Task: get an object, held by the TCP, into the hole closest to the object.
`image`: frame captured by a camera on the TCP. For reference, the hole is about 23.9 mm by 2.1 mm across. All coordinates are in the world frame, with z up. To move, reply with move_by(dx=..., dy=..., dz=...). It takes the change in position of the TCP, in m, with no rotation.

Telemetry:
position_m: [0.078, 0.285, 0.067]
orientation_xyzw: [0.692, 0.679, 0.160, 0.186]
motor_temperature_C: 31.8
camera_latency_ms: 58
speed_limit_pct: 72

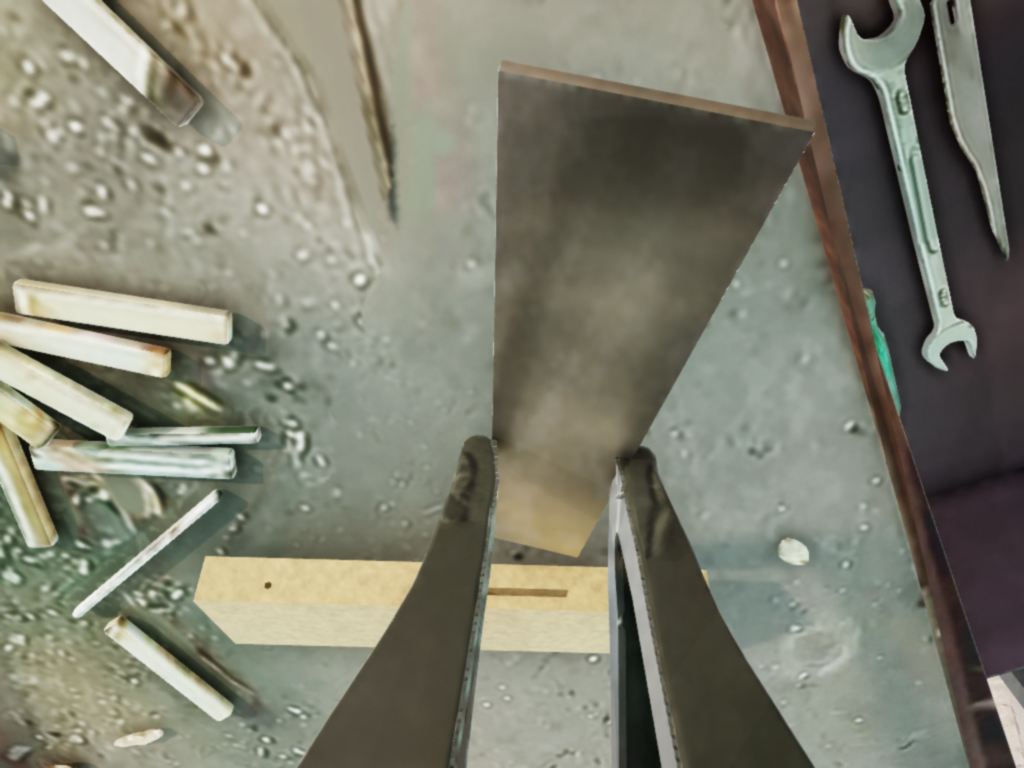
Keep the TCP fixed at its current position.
move_by(dx=0.000, dy=0.000, dz=0.000)
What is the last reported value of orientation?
[0.692, 0.679, 0.160, 0.186]
